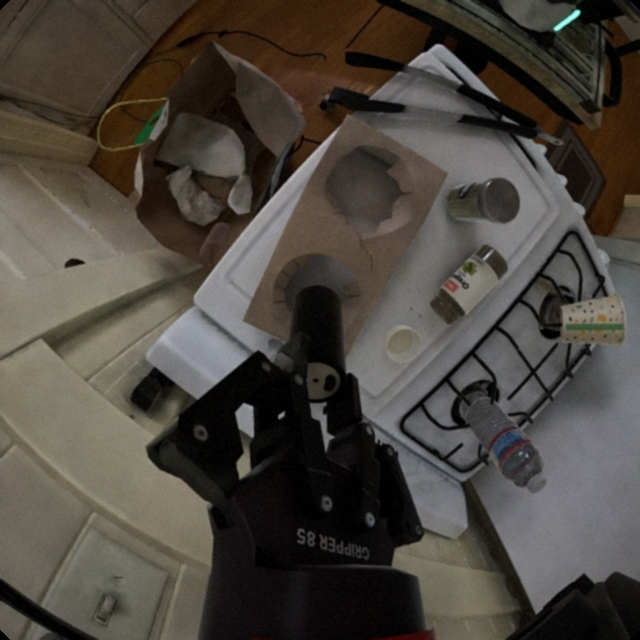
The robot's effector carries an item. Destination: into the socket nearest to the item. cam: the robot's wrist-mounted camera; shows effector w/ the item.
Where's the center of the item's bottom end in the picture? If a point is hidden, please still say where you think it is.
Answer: (317, 306)
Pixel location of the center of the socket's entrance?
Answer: (317, 297)
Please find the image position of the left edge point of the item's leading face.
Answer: (293, 306)
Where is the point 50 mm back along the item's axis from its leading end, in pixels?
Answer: (316, 341)
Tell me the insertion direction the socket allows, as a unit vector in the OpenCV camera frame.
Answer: [-0.02, -0.31, 0.95]
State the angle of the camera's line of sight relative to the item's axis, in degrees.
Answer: 29°
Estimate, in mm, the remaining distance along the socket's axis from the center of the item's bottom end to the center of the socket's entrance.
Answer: Unclear when looking along the axis: about 16 to 45 mm. A look from the side would settle it.
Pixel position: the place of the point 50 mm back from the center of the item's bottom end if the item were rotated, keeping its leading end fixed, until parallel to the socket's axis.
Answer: (318, 326)
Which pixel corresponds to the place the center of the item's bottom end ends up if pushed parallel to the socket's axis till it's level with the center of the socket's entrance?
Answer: (317, 299)
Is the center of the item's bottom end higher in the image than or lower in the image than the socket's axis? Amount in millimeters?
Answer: lower, 1.1 mm
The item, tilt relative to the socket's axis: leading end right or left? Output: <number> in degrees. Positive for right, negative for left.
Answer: 2
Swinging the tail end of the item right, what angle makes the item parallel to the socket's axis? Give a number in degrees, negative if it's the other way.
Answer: 2
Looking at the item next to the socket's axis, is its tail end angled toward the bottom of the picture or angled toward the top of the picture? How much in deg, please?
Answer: down, 13°
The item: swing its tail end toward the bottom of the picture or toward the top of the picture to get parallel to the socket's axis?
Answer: up
